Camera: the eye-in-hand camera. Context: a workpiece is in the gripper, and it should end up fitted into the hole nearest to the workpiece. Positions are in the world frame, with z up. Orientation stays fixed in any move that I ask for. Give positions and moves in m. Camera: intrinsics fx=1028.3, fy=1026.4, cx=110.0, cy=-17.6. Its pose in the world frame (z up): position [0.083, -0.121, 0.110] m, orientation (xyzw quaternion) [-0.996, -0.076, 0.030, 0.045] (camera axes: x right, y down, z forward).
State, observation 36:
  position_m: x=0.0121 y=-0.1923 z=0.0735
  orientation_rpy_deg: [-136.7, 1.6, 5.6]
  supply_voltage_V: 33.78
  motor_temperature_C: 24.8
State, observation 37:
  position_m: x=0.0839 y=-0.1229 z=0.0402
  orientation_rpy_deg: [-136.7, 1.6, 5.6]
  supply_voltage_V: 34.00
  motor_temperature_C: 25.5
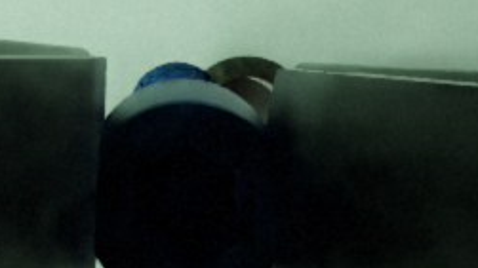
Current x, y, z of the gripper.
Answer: x=0.0839 y=-0.1229 z=0.0402

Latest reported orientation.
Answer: [-136.7, 1.6, 5.6]

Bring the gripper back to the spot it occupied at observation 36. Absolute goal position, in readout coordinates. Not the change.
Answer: x=0.0121 y=-0.1923 z=0.0735

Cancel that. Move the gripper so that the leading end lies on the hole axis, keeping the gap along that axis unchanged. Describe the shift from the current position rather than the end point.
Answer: x=0.0069 y=-0.0007 z=0.0000

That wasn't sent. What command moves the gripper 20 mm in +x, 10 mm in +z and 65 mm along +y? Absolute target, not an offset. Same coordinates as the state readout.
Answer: x=0.1039 y=-0.0579 z=0.0502
